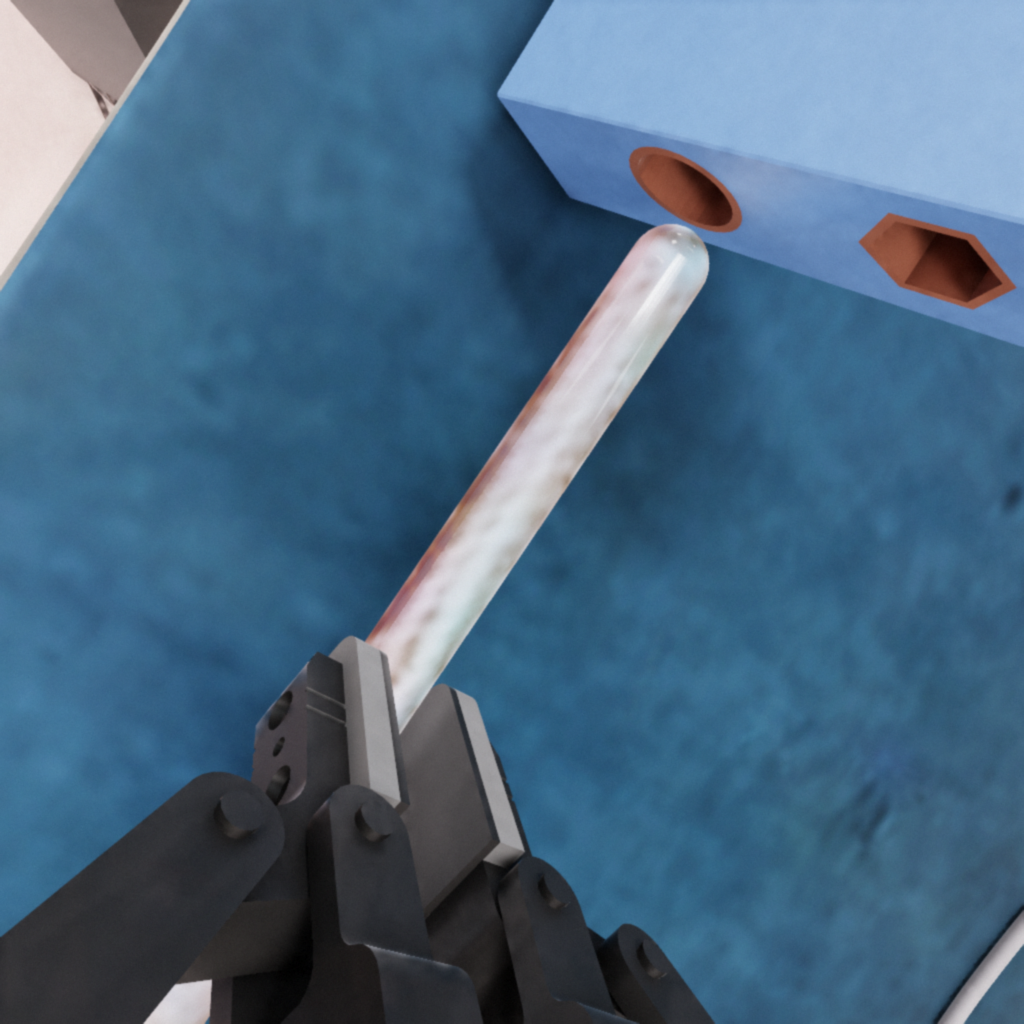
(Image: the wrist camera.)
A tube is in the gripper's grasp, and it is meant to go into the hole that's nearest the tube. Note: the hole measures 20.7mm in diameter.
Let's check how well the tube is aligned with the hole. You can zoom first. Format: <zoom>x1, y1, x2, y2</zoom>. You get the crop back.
<zoom>410, 40, 880, 510</zoom>
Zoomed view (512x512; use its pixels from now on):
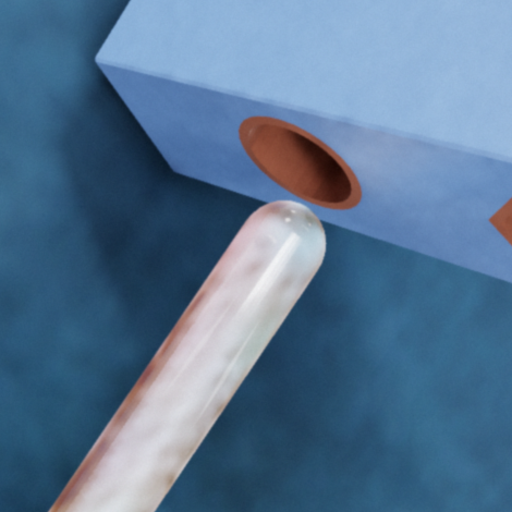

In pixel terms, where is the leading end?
(305, 211)

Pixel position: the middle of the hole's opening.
(299, 165)

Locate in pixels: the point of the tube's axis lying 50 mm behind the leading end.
(145, 447)

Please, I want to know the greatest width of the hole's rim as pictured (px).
119 px

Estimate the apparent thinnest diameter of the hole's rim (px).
50 px

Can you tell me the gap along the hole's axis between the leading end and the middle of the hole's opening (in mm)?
6.1 mm

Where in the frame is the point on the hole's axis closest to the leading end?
(279, 195)

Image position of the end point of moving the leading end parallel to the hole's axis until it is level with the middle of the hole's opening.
(324, 181)

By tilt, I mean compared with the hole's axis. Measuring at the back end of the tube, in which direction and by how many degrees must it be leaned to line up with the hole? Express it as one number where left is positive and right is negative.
-2°

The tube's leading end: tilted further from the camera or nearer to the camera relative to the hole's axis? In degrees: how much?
further, 4°

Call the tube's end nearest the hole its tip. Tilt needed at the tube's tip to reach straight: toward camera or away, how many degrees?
Toward, 4°
